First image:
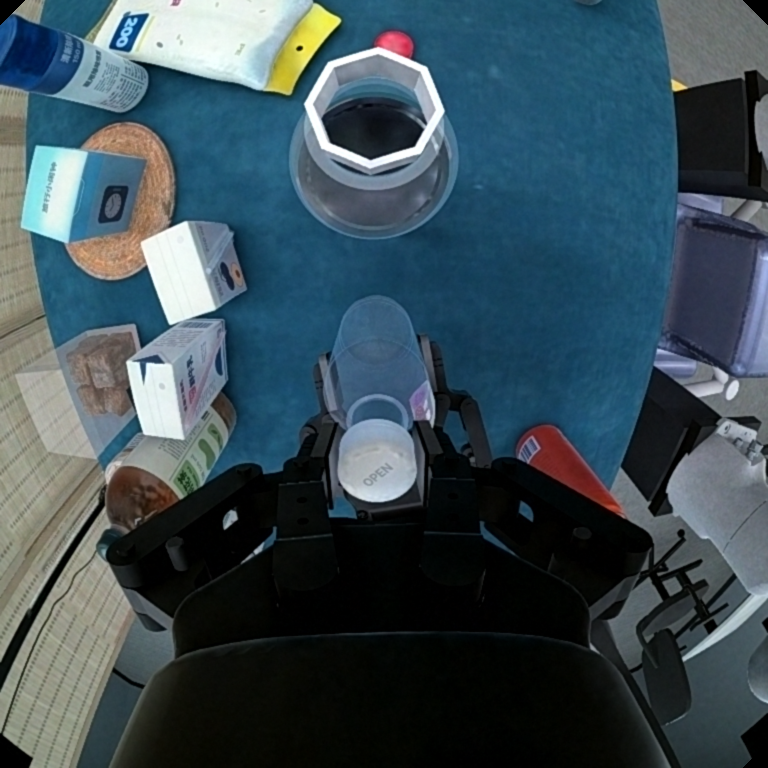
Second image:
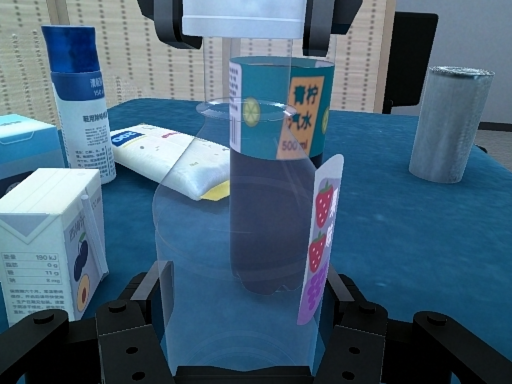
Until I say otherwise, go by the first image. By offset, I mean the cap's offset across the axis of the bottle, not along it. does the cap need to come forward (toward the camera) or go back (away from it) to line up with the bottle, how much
forward, 2.4 mm

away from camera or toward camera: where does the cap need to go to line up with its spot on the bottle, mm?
toward camera, 2.4 mm

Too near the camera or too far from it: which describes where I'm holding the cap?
Too far from it.

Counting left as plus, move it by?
-0.7 mm

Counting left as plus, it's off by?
0.7 mm
